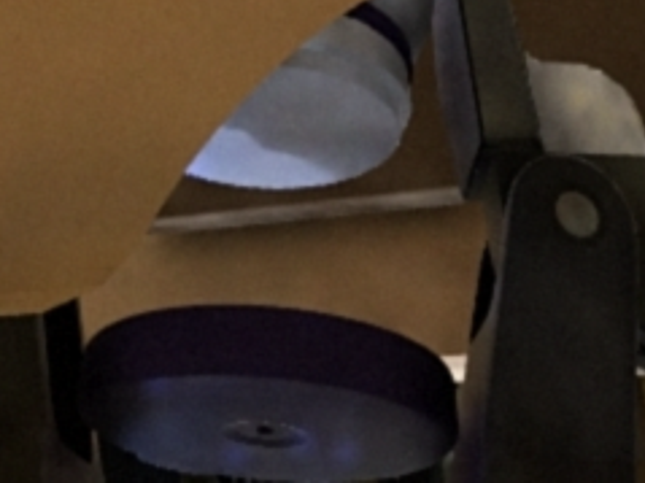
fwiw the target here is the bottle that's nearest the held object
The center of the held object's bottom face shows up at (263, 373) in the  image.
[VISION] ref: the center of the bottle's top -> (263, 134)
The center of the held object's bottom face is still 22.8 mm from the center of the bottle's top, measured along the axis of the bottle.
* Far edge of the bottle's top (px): (262, 190)
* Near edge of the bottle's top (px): (265, 64)
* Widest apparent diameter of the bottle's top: 273 px
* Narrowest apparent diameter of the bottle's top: 125 px
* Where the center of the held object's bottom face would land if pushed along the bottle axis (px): (270, 145)
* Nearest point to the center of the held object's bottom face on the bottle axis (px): (255, 365)

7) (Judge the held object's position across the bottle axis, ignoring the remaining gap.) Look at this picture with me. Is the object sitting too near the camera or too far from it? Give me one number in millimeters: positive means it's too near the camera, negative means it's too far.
-3.1 mm

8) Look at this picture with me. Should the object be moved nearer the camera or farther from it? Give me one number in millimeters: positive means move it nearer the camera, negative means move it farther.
+3.1 mm

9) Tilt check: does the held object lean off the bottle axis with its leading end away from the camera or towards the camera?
Away
